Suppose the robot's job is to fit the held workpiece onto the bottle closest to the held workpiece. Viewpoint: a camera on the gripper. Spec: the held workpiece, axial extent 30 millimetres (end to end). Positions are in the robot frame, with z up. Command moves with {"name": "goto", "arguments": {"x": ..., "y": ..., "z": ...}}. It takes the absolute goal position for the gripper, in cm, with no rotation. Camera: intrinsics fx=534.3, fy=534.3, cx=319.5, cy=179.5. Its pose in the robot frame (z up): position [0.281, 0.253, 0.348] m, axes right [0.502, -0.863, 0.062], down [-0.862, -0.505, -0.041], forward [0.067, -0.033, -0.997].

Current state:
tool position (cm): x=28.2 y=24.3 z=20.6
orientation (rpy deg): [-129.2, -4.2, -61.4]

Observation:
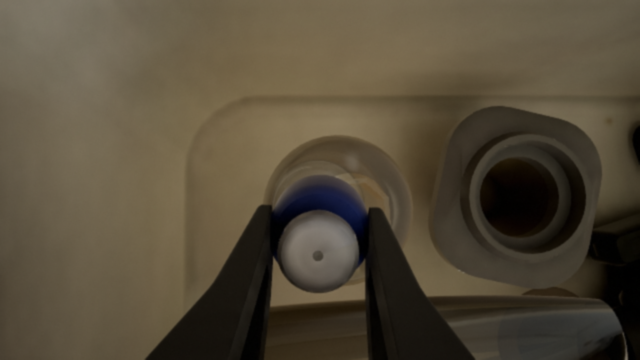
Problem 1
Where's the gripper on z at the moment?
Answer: 20.6 cm
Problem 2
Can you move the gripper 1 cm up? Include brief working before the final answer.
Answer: Now at x=28.2 y=24.3 z=20.6
Move by x=0.0 y=0.0 z=1.0
x: 28.2 + 0.0 = 28.2
y: 24.3 + 0.0 = 24.3
z: 20.6 + 1.0 = 21.6
Answer: {"name": "goto", "arguments": {"x": 28.2, "y": 24.3, "z": 21.6}}
